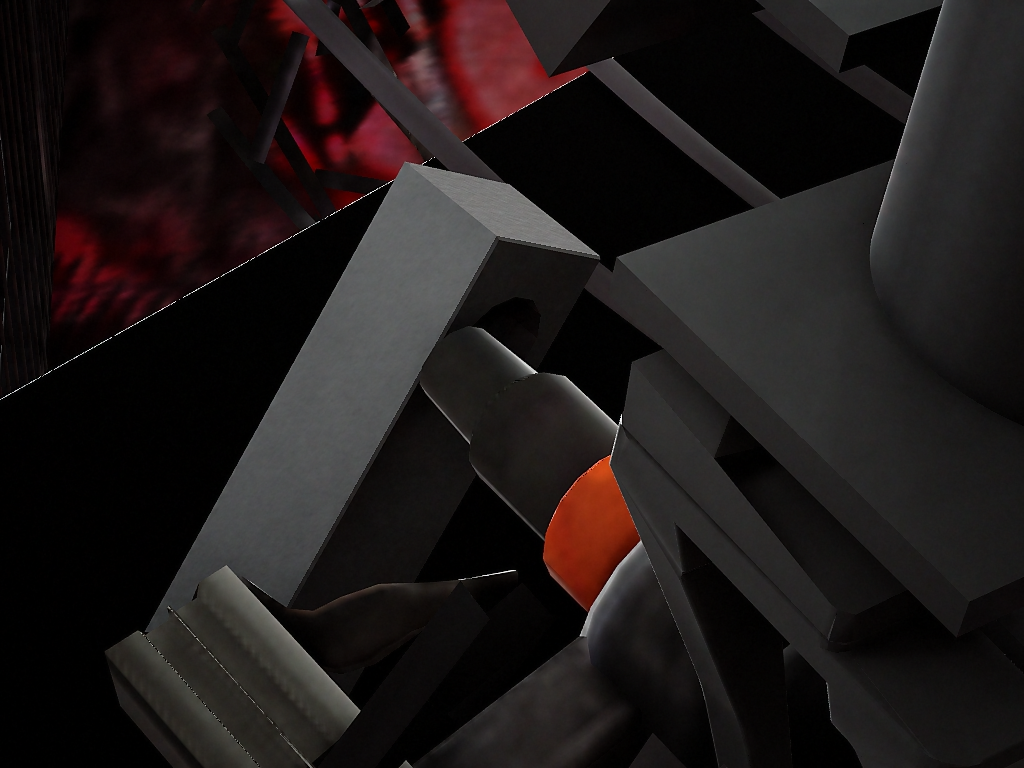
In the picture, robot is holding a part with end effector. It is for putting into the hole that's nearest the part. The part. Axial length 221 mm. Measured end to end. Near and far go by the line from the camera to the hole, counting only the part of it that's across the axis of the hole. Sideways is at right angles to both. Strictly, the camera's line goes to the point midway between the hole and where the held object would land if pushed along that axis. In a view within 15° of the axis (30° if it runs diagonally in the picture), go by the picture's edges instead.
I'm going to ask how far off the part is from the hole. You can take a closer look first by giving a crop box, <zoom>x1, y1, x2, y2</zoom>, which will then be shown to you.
<zoom>270, 180, 700, 610</zoom>
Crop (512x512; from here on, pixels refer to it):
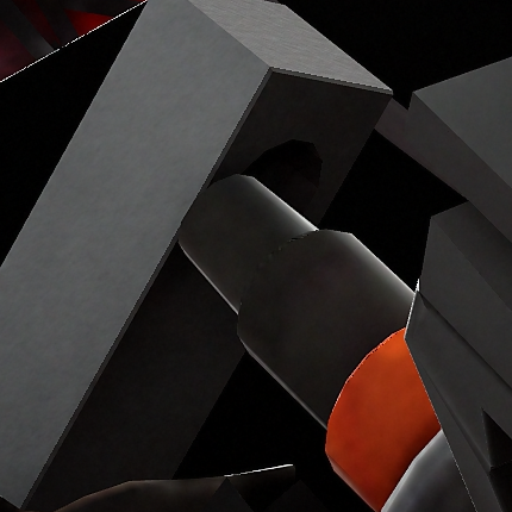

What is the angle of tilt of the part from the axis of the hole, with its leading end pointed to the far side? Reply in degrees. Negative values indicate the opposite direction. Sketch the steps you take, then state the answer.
If it were straight, the part would be seen about 57° from end-on
It's seen about 55° from end-on
Its tail end leans 57 - 55 = 2° to the near side, so its leading end points to the far side
Final answer: 2

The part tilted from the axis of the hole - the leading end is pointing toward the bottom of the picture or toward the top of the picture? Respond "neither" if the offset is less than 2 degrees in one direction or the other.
Up

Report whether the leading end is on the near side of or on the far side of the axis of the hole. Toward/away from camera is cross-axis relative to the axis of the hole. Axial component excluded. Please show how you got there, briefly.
Leading end at (219, 216), hole at (270, 197)
Gap along the axis ≈ 2.4 mm
Pushed straight in, it lands at (208, 206)
Its miss has a component of 41.1 px to the near side
Scale that way ≈ 4.0 px/mm
Offset = 41.1 / 4.0 = 10.3 mm
Final answer: Near side

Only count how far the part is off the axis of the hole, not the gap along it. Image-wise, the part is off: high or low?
Low

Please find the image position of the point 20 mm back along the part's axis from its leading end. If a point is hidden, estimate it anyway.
(309, 302)

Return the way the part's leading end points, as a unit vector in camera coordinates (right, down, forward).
[-0.60, -0.57, 0.56]

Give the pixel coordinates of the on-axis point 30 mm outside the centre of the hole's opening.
(415, 318)

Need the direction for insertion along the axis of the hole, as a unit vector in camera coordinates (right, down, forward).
[-0.65, -0.54, 0.53]
